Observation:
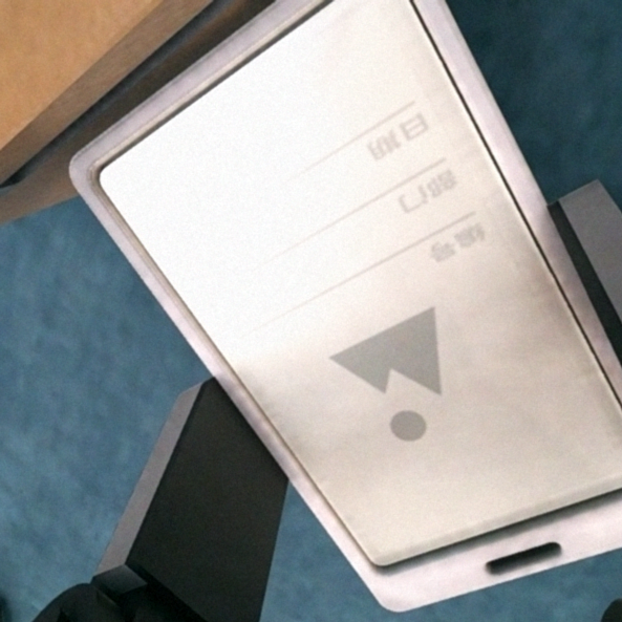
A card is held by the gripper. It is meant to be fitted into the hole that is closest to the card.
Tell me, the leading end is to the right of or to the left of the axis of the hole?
Right
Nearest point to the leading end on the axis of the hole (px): (136, 100)
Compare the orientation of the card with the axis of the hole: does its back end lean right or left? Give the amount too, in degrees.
Right, 1 degree
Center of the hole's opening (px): (125, 84)
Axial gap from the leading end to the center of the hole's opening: 2 mm
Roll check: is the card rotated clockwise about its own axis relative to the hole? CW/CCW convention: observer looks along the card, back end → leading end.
Yes
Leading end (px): (211, 52)
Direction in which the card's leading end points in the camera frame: [-0.53, -0.81, -0.28]
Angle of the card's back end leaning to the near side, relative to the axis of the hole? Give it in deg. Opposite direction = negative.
-3
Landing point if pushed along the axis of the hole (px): (201, 36)
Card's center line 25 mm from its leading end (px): (315, 218)
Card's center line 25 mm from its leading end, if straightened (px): (312, 221)
